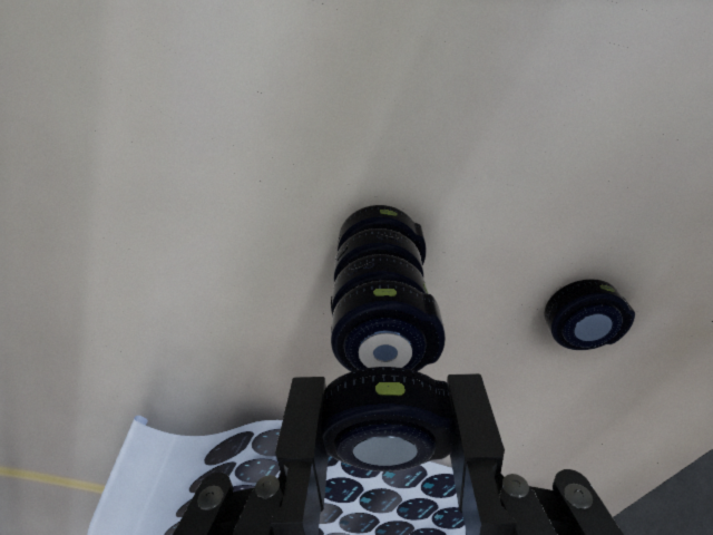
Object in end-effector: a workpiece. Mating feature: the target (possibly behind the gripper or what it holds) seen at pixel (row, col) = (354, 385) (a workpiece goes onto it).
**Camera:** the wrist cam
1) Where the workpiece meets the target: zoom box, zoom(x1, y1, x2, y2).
zoom(290, 270, 490, 470)
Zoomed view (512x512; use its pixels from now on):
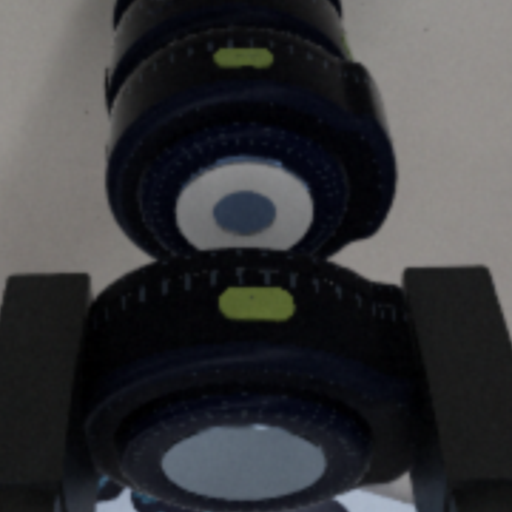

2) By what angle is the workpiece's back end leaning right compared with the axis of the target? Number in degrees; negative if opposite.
-1

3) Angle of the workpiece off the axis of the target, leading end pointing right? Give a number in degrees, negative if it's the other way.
1

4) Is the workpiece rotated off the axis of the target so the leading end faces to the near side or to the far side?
near side
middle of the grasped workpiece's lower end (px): (250, 335)
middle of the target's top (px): (244, 215)
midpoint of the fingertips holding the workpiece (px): (250, 363)
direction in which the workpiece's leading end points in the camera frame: [0.02, -0.69, 0.72]
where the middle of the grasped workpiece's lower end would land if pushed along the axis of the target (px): (243, 208)
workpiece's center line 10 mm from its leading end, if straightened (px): (255, 431)
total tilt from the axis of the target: 9°
